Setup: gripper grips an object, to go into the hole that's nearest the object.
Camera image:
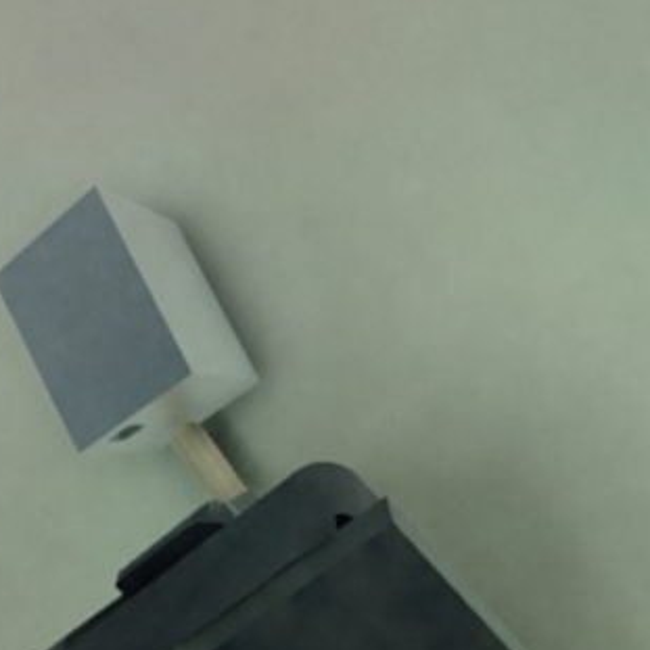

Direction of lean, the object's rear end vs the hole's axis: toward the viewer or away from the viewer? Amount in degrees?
2° toward
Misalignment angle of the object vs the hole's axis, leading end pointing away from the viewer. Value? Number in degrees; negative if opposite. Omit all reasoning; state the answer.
2
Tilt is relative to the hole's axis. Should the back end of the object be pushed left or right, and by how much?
Left, 8°
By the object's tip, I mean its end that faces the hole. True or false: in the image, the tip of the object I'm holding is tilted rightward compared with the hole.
False
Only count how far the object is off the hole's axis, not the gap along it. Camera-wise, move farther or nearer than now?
Nearer
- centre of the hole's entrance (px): (126, 433)
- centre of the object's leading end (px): (183, 430)
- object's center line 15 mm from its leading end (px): (216, 477)
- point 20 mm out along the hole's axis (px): (163, 507)
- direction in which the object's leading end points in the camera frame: [-0.57, -0.81, 0.15]
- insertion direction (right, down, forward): [-0.46, -0.88, 0.13]
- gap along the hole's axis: 2.4 mm
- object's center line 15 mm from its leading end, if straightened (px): (209, 482)
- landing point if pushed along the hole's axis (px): (178, 421)
